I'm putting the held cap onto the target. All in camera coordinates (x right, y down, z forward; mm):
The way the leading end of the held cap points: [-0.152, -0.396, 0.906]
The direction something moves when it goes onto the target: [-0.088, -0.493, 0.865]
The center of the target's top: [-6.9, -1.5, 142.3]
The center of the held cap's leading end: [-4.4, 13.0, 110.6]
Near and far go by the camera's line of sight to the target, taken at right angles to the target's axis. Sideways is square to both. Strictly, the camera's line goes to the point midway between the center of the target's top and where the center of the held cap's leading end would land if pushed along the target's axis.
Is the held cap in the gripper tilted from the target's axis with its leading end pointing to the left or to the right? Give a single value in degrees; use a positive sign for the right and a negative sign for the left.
-4
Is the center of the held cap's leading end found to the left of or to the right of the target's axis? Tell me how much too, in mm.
0.4 mm left
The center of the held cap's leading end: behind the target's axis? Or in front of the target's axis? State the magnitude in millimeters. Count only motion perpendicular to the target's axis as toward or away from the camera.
3.1 mm in front
